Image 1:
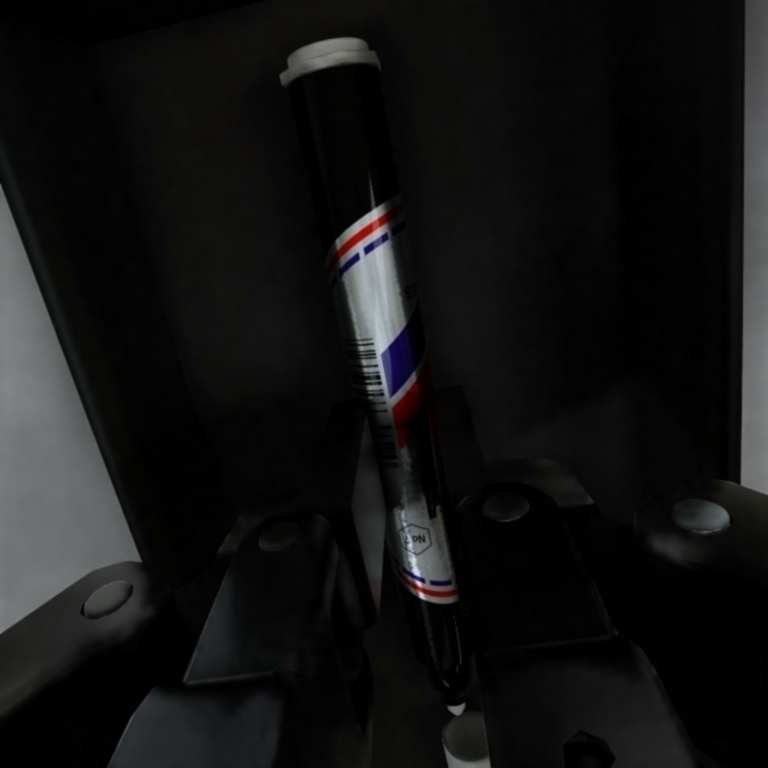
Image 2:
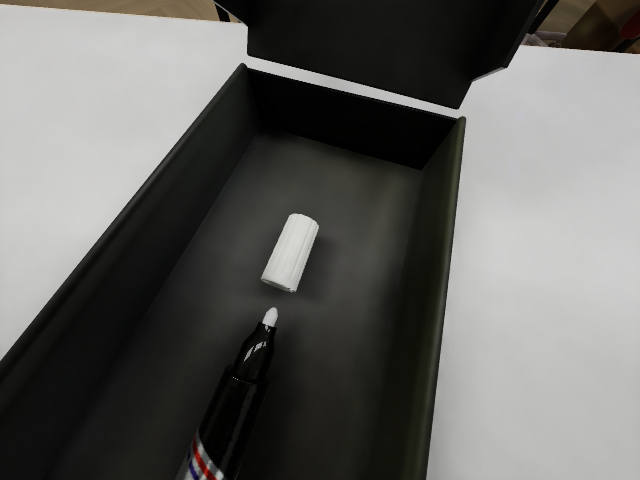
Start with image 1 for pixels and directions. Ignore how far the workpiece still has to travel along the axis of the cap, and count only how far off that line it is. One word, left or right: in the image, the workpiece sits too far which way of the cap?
left
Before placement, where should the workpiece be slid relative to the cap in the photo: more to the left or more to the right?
It should be slid more to the right.
